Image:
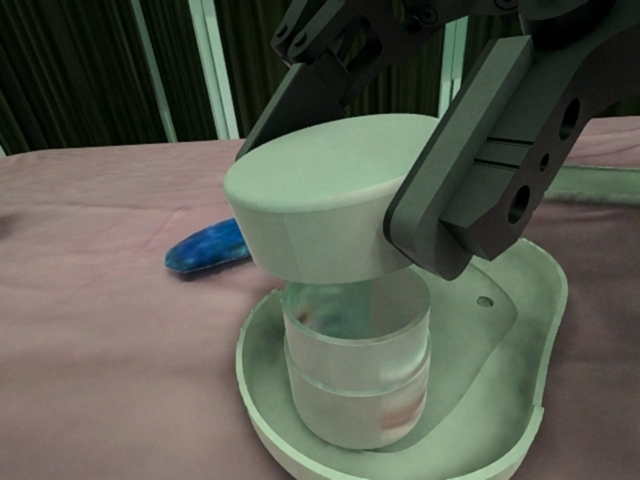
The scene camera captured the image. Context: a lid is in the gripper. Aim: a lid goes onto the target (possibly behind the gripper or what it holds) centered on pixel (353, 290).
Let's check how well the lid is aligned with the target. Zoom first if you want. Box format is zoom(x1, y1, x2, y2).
zoom(150, 50, 540, 440)
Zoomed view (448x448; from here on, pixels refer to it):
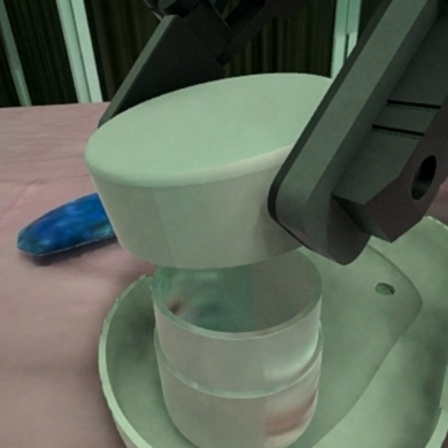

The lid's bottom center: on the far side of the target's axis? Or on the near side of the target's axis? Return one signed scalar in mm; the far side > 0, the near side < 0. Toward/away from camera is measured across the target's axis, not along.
-1.8

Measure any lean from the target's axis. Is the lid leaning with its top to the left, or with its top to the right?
Top to the left

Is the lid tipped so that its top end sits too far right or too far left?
left

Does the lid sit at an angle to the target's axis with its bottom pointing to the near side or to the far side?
Far side

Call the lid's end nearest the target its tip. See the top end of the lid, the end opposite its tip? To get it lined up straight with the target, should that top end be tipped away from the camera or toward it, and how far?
Away from the camera, 5.5 degrees.

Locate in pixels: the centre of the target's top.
(234, 275)

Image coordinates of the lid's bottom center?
(226, 190)

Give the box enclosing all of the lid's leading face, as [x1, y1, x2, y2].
[112, 141, 355, 270]

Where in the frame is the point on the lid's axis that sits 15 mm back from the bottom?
(214, 130)

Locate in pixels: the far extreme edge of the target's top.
(232, 233)

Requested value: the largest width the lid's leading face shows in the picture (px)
245 px

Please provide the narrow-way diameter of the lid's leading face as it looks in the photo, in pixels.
122 px

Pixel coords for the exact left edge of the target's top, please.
(151, 278)

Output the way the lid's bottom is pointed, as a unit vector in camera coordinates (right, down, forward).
[0.21, 0.82, 0.53]

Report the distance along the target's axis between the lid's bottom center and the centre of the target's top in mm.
25.9 mm

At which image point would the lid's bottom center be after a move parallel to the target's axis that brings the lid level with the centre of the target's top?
(230, 279)

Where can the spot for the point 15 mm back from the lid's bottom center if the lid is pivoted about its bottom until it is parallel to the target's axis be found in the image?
(223, 127)
